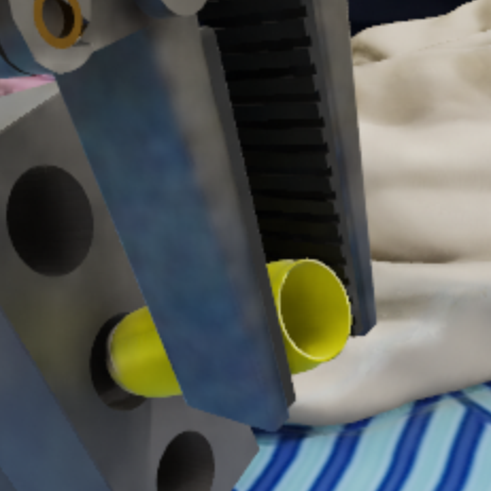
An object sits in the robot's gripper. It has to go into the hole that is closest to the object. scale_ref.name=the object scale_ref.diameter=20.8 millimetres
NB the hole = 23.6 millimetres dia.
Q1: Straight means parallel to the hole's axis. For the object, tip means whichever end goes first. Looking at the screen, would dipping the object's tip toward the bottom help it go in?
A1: No
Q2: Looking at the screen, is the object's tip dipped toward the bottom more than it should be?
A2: Yes
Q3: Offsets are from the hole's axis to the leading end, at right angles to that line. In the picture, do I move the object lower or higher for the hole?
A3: Move it lower in the picture.
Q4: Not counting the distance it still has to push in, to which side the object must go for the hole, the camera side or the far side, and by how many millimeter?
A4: To the far side, 1.2 mm.
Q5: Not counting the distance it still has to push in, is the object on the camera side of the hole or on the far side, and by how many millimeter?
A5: On the camera side, 1.2 mm.
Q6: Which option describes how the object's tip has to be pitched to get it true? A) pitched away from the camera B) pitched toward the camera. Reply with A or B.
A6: B
